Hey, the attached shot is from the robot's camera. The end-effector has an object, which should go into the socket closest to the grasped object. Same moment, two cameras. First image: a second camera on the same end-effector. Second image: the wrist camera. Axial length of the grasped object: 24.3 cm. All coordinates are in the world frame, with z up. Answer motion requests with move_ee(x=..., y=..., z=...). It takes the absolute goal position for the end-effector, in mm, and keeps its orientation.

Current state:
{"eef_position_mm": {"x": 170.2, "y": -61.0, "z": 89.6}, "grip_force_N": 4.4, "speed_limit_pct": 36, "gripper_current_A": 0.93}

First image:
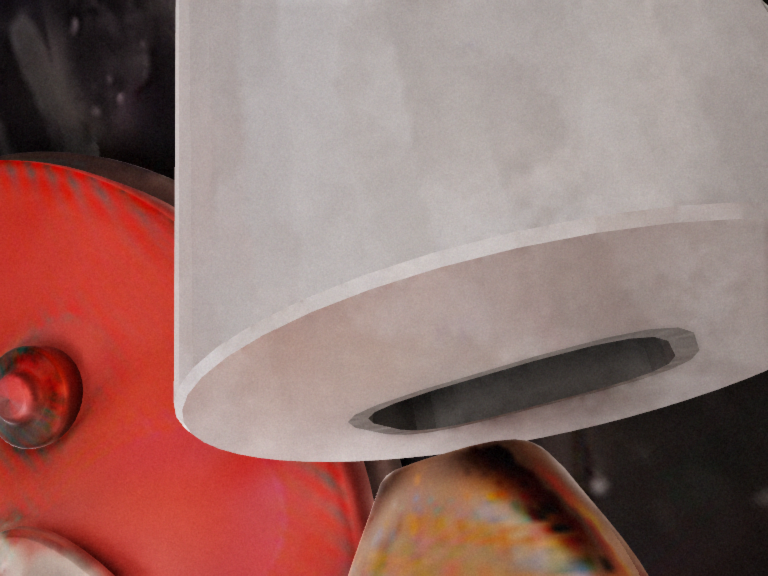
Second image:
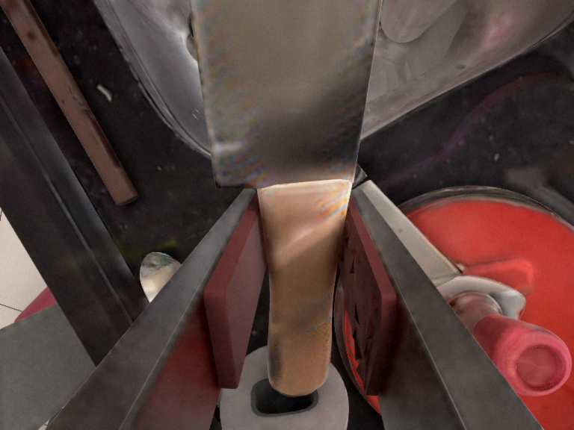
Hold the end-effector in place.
move_ee(x=170.2, y=-61.0, z=89.6)
